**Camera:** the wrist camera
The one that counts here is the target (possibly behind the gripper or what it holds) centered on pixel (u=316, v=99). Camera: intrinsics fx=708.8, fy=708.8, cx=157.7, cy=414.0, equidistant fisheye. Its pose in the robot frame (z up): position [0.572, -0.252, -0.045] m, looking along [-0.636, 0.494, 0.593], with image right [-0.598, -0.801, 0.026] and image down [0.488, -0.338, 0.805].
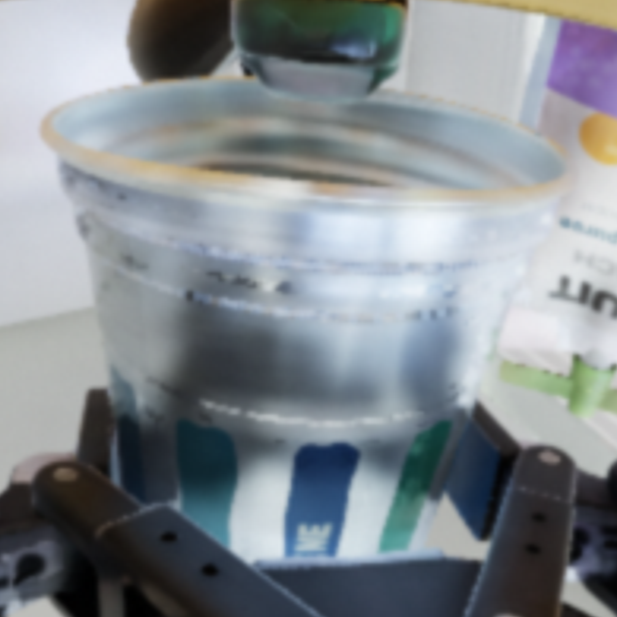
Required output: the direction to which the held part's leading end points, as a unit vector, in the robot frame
[-0.03, 0.00, -1.00]
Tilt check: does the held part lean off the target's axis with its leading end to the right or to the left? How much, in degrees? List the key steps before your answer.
Leading end at [311, 112]
50 mm back along its center line: [292, 351]
If it were straight, that would be at [295, 348]
The difference has a component of 2.2 px to the left
At about 4.76 px/mm, that's 2.2 / 4.76 = 0.5 mm
Its rear end leans asin(0.5 / 50) = 1° that way, so its leading end points to the right
Final answer: 1° right
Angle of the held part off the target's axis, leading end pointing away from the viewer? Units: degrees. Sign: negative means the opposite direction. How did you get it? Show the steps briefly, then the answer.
Leading end at [311, 112]
50 mm back along its center line: [292, 351]
If it were straight, that would be at [295, 348]
The difference has a component of 3.0 px toward the viewer
At about 2.45 px/mm, that's 3.0 / 2.45 = 1.2 mm
Its rear end leans asin(1.2 / 50) = 1° that way, so its leading end points away from the viewer
Final answer: 1
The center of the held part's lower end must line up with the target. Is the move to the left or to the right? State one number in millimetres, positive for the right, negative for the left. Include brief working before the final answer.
Leading end at [311, 112], target at [316, 99]
Gap along the axis ≈ 2.1 mm
Pushed straight on, it lands at [312, 100]
Its miss has a component of 3.9 px to the left
Scale that way ≈ 5.56 px/mm
Offset = 3.9 / 5.56 = 0.7 mm
Final answer: 0.7
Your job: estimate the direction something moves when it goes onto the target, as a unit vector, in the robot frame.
[0.00, 0.00, -1.00]
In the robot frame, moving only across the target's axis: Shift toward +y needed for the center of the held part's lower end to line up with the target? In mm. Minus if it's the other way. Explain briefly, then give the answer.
Move to the right ≈ 0.7 mm, along [-0.42, -0.91, 0.00]
Move away from the viewer ≈ 2.0 mm, along [-0.91, 0.42, 0.00]
y: 0.7 × -0.91 + 2.0 × 0.42 = 0.2 mm
Final answer: 0.2
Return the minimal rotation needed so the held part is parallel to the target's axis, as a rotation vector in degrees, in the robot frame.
[0, -1, 0]
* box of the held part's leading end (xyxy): [40, 75, 580, 193]
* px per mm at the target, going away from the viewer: 1.0
